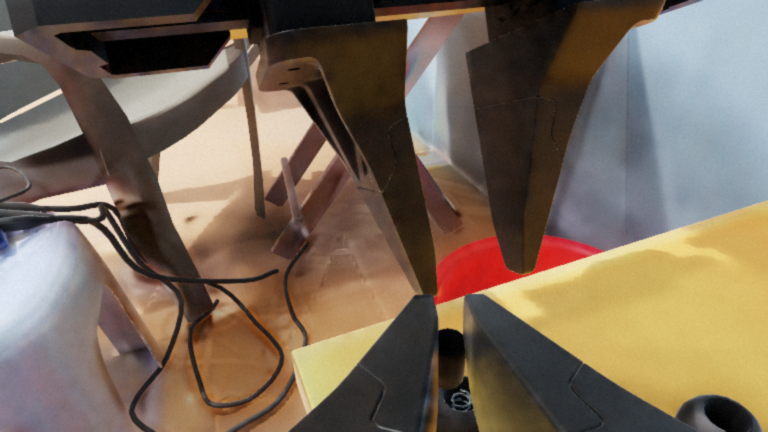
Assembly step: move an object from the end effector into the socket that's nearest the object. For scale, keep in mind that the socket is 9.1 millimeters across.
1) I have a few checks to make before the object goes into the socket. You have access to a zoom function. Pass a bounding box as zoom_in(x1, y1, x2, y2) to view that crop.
zoom_in(360, 262, 530, 432)
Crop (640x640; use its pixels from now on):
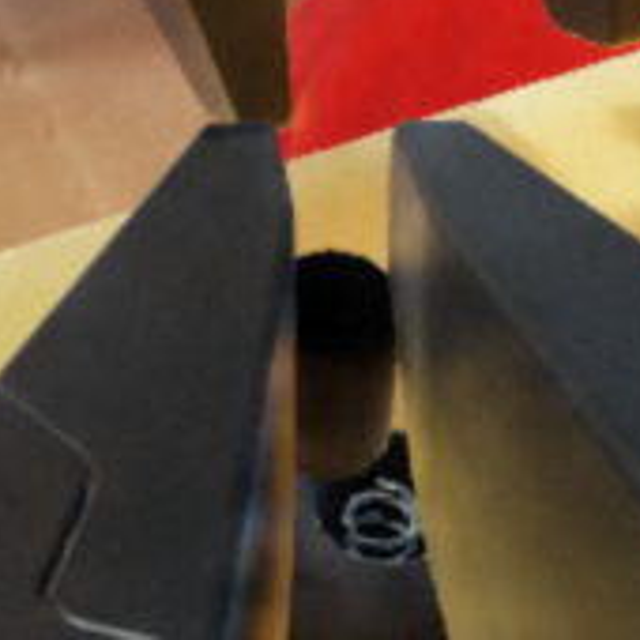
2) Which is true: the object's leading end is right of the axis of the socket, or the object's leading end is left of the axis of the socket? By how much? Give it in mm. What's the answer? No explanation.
3.7 mm left
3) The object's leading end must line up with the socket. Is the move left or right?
Right
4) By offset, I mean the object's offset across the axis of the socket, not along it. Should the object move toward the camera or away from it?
away
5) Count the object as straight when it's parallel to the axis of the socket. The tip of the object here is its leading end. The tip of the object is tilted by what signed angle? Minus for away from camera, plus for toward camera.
-9°
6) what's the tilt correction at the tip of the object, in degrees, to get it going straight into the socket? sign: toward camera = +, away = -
+9°
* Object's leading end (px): [326, 426]
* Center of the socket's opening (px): [384, 497]
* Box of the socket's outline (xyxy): [311, 438, 457, 559]
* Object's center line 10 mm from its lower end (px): [333, 328]
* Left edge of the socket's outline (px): [310, 489]
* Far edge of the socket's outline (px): [386, 438]
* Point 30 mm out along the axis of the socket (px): [407, 130]
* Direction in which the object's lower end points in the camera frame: [0.04, 0.76, 0.65]
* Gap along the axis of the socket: 7.9 mm
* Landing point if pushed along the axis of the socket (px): [322, 513]
